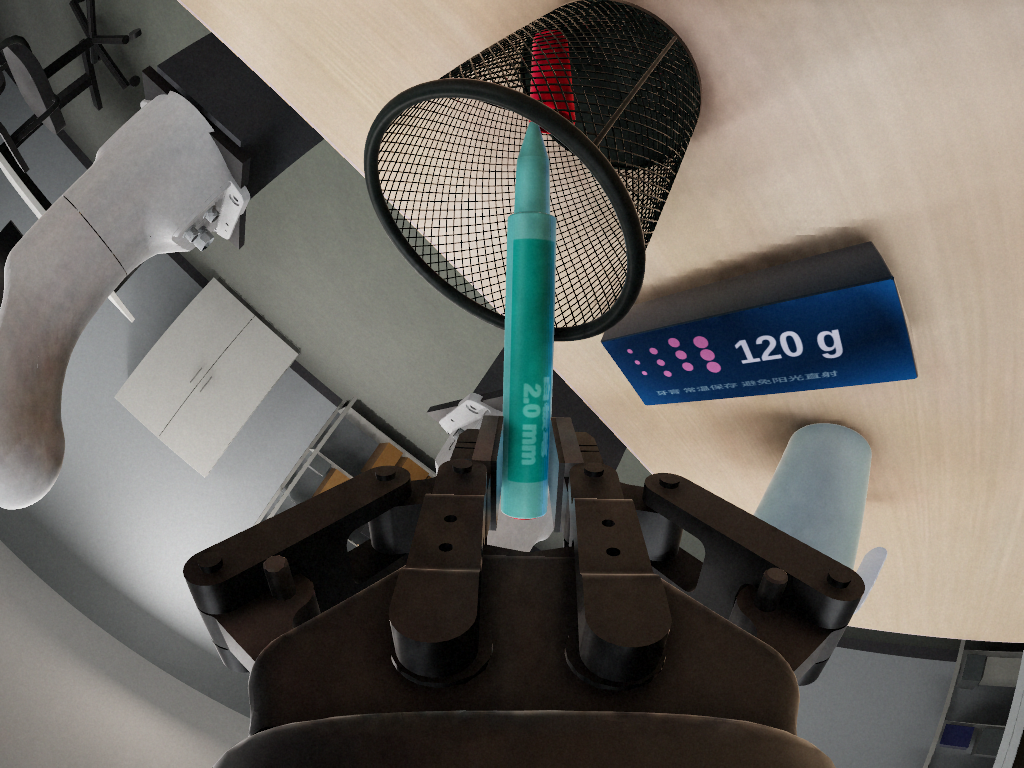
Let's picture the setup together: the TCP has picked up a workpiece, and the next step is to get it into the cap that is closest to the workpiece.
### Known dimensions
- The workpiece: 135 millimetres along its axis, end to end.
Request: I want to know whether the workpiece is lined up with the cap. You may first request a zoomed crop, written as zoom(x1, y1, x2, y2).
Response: zoom(460, 60, 600, 200)
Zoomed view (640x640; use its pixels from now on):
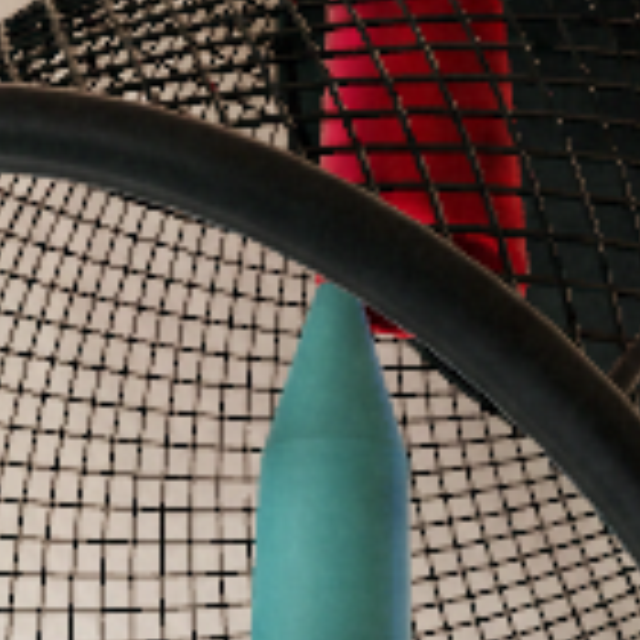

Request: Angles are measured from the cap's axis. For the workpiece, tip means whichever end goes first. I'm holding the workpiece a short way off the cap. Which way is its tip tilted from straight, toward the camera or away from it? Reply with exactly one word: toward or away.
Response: toward

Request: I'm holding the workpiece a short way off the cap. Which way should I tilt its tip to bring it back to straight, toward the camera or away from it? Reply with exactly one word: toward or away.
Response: away

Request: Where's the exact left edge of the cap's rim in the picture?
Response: (331, 284)

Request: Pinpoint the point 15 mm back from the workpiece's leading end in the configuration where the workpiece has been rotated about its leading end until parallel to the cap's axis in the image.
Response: (337, 447)

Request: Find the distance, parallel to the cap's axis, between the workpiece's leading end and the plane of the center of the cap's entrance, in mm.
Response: 3.5 mm

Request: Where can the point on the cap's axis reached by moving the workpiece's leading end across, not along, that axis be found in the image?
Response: (422, 320)

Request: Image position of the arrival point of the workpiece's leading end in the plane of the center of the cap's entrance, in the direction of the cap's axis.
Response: (337, 249)

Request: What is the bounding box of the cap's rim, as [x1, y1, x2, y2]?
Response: [333, 233, 511, 332]

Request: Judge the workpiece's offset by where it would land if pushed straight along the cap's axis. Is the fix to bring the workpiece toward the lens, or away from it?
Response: Away from the lens, 4.8 mm.

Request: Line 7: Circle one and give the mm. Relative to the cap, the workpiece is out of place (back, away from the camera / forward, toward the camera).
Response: Forward, toward the camera, 4.8 mm

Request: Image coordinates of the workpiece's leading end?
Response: (337, 284)

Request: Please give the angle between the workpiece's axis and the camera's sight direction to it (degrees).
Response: 65°

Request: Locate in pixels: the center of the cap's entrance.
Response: (422, 284)

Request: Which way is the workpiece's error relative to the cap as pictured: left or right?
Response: Left

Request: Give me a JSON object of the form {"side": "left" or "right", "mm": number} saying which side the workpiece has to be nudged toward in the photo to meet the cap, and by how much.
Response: {"side": "right", "mm": 6.5}

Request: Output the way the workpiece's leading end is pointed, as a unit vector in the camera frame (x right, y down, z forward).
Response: [0.02, -0.99, -0.11]

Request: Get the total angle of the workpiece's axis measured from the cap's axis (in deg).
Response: 11°
